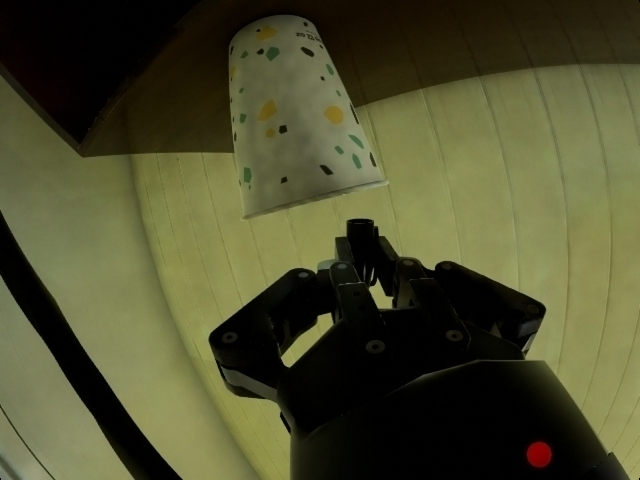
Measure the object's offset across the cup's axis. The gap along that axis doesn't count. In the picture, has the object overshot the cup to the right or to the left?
It has overshot to the right.

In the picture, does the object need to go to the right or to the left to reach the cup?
It needs to go to the left.

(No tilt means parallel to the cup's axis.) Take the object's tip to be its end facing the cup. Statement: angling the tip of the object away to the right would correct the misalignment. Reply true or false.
false

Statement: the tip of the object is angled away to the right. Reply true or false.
true

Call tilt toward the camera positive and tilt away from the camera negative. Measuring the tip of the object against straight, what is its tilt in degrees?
+6°
